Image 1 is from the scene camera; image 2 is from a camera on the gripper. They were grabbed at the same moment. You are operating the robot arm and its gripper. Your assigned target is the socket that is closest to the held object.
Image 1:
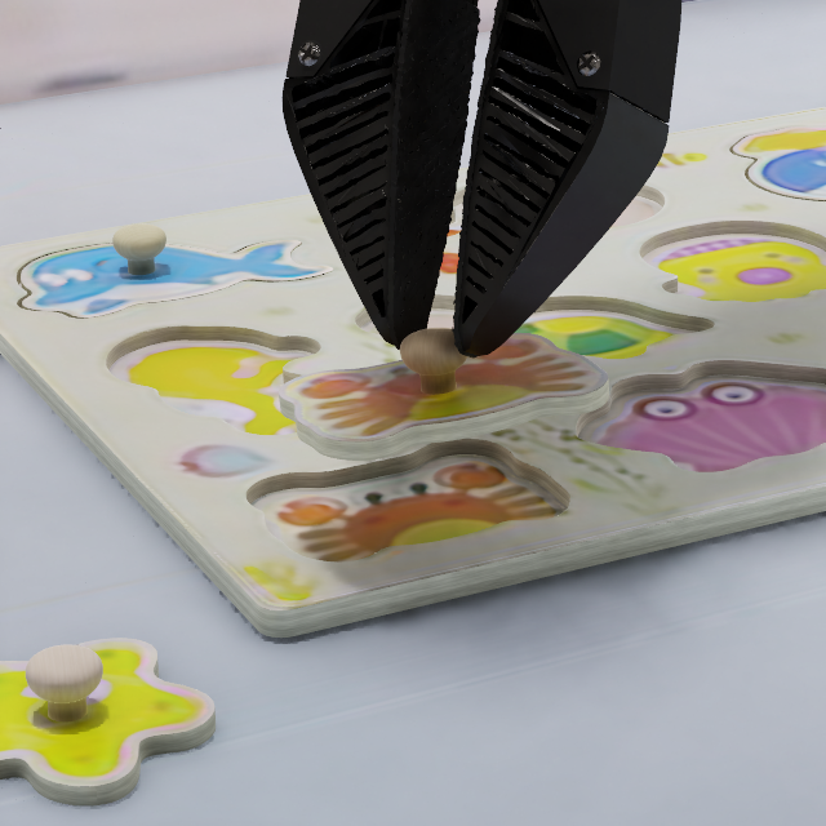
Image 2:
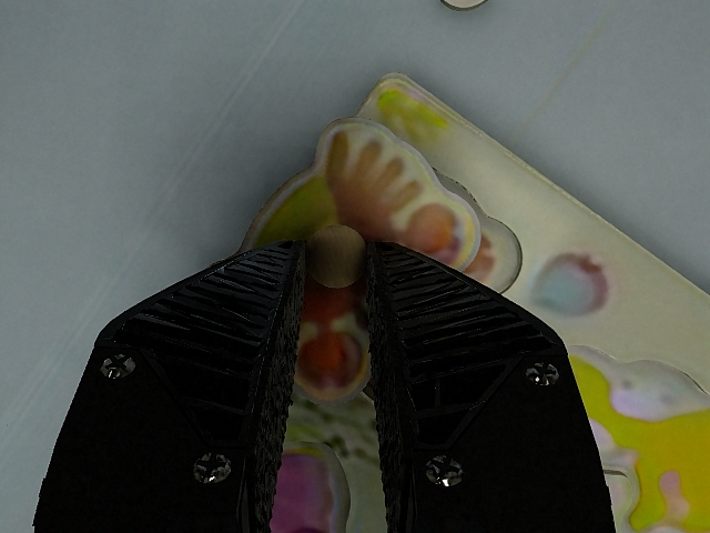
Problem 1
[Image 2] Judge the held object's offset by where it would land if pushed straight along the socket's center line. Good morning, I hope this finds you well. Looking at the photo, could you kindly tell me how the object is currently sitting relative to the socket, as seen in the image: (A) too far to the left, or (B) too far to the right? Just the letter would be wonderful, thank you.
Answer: A

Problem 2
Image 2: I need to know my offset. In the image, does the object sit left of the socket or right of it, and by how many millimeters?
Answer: Left of it, 13.2 mm

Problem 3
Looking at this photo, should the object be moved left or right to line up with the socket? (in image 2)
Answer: It should be moved right.

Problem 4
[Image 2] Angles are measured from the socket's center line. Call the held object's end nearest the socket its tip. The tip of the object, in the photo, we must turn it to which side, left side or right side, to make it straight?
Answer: right

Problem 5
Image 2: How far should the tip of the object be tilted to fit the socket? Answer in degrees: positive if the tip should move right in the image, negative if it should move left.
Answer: +5°

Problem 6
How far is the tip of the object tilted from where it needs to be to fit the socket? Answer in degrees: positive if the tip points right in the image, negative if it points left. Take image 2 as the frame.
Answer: -5°

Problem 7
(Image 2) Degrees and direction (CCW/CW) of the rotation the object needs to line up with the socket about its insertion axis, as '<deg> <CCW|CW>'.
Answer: 3 CCW

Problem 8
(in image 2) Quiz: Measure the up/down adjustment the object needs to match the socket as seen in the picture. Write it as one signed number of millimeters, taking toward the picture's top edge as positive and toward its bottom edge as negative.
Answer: -8.1 mm

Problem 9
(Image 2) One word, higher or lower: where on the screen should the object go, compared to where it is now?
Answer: lower

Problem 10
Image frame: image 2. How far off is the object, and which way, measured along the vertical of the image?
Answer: 8.1 mm toward the top
